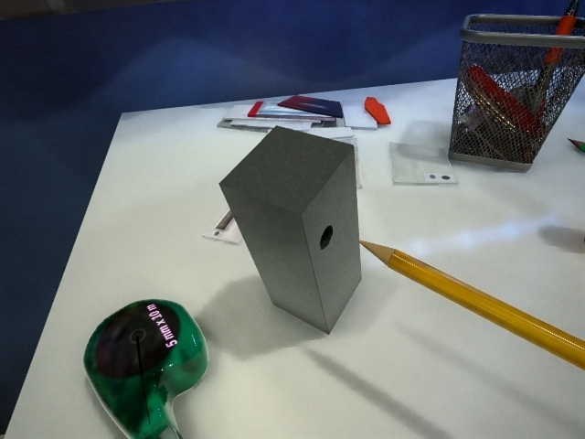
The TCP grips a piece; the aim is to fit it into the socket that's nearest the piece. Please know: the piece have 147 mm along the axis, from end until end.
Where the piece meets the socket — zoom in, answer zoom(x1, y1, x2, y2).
zoom(300, 120, 480, 300)
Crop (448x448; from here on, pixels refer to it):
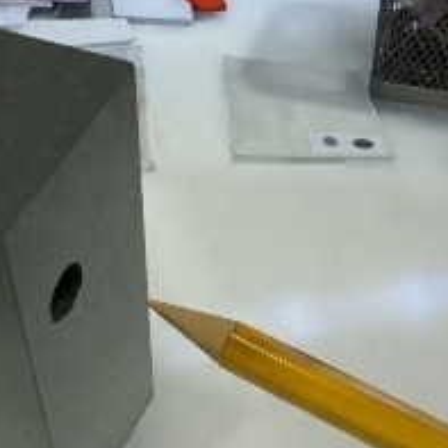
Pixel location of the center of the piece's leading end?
[147, 301]
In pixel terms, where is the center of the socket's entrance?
[66, 292]
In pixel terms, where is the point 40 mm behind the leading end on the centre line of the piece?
[410, 435]
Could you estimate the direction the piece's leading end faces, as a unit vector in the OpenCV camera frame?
[-0.78, -0.41, 0.47]
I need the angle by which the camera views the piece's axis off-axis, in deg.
73°
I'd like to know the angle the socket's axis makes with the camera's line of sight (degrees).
68°
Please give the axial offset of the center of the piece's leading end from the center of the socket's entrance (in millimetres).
12.7 mm
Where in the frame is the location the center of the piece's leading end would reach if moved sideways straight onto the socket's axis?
[138, 321]
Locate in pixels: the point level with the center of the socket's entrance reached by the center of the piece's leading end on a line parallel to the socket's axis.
[74, 273]
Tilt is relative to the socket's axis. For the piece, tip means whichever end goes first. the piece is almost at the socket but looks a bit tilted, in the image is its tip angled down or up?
its tip is angled up.
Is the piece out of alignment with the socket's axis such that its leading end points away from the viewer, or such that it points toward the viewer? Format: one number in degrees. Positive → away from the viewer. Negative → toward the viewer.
0
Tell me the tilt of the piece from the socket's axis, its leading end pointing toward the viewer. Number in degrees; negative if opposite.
0
